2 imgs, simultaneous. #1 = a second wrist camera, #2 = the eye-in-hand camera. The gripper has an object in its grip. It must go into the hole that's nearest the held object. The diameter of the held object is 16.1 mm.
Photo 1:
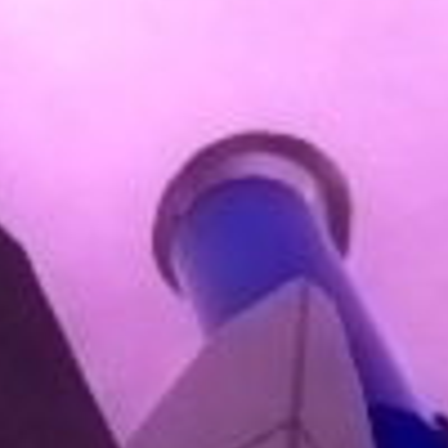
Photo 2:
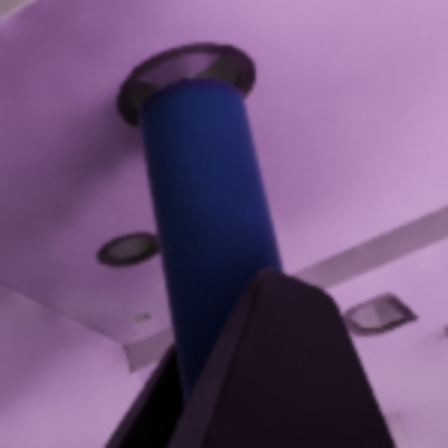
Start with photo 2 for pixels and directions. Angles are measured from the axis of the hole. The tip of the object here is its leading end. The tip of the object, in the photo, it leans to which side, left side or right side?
right
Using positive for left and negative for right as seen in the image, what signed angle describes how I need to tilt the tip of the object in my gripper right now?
5°
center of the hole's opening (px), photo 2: (185, 89)
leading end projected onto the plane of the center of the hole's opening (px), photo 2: (183, 83)
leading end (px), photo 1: (246, 244)
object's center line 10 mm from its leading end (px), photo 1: (265, 286)
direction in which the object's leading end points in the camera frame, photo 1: [-0.27, -0.29, 0.92]
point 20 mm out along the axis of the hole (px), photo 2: (219, 199)
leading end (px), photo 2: (190, 108)
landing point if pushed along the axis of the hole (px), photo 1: (236, 229)
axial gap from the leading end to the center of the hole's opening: 4.8 mm
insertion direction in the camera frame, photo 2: [-0.20, -0.82, 0.54]
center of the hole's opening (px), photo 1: (253, 229)
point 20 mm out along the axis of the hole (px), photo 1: (298, 297)
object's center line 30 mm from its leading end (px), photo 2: (226, 289)
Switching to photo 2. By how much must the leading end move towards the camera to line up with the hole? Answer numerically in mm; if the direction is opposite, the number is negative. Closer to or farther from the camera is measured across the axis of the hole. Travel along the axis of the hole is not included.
-1.8
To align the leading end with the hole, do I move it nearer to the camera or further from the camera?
further
